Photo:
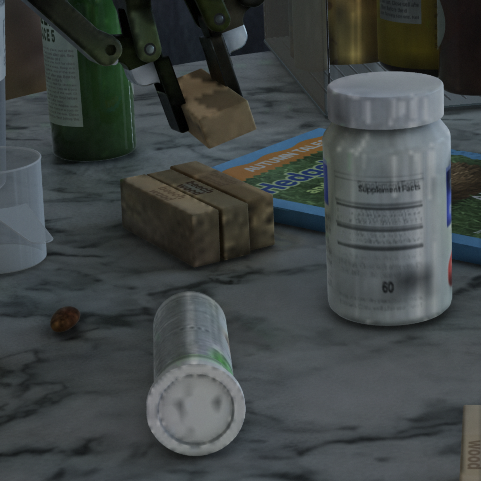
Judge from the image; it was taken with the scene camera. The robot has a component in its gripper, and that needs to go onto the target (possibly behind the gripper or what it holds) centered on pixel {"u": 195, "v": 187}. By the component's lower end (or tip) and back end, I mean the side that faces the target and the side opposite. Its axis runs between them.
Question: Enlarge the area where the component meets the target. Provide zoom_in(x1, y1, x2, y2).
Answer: zoom_in(110, 60, 350, 300)
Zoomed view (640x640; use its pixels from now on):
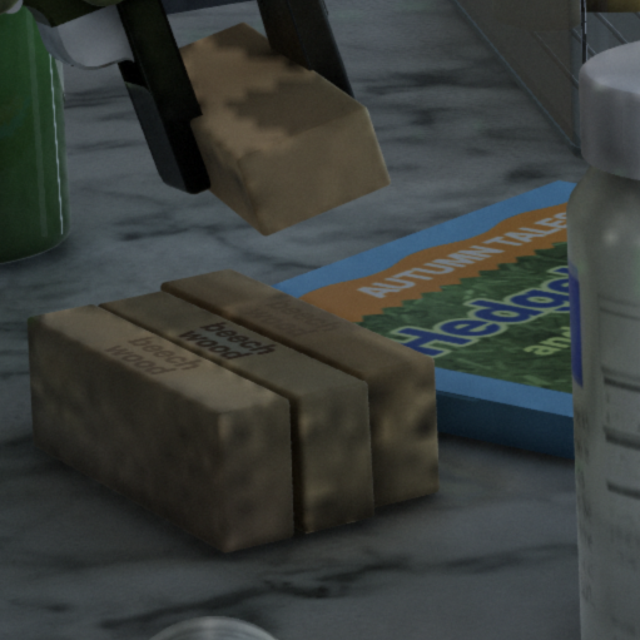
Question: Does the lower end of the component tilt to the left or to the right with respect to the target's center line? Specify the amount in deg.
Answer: Right, 14.4°
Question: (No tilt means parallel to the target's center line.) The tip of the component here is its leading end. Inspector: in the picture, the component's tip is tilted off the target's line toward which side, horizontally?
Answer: Right
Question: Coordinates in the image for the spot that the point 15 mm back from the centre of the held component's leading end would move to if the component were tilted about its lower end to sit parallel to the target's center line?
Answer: (262, 84)
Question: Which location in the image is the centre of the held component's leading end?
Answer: (267, 164)
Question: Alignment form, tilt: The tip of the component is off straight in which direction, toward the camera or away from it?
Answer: The tip is off straight by 4.4° away from the camera.
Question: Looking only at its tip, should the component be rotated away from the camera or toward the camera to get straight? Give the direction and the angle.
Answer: Toward the camera, 4.4°
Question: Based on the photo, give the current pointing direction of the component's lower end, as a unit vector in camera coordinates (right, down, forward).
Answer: [0.29, 0.88, 0.38]
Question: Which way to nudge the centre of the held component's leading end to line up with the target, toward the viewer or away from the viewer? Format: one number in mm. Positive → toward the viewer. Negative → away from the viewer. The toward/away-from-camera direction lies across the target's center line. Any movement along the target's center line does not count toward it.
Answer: 23.6
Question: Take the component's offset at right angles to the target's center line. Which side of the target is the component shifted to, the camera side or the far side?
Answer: The far side, 23.6 mm.
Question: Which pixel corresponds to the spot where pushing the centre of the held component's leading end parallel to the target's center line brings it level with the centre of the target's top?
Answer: (275, 301)
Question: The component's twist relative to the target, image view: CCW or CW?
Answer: CW
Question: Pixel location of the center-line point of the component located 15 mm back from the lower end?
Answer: (242, 89)
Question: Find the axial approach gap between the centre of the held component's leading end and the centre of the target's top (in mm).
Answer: 25.9 mm
